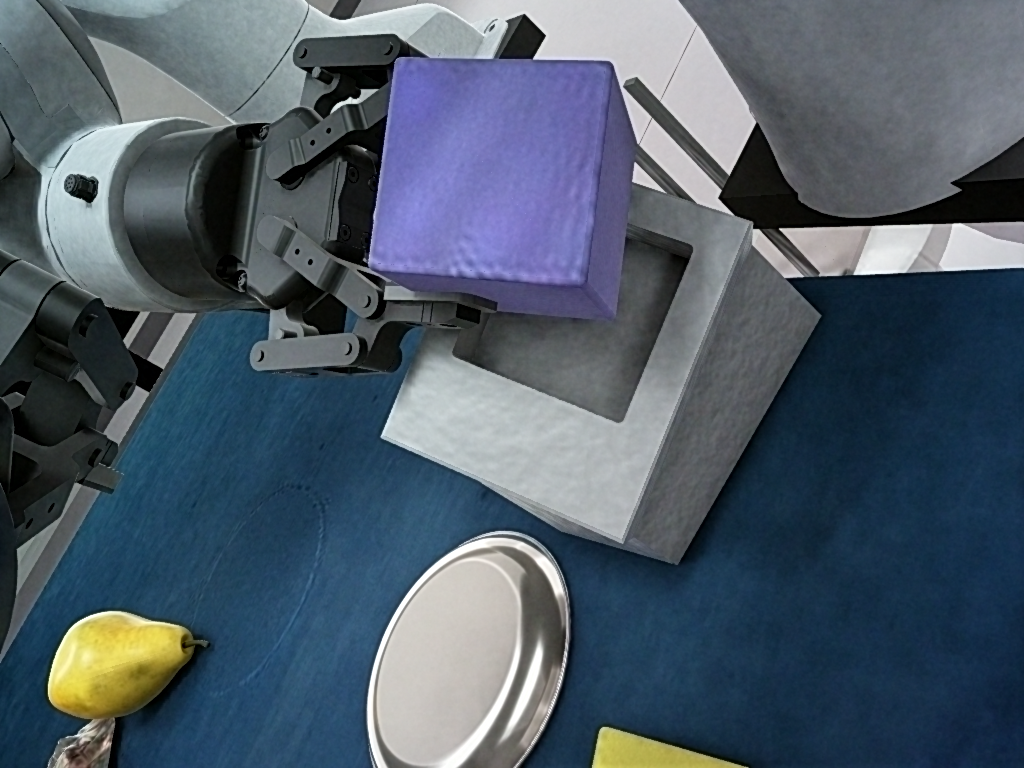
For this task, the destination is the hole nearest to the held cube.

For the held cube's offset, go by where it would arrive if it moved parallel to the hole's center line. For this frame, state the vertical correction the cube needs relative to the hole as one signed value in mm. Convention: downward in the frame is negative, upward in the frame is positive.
-30.8 mm

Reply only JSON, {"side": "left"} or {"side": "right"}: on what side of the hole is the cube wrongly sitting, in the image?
{"side": "left"}

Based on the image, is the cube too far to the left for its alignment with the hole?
Yes

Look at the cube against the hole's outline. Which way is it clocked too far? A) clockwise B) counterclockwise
B

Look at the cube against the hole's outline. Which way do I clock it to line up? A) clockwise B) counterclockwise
A
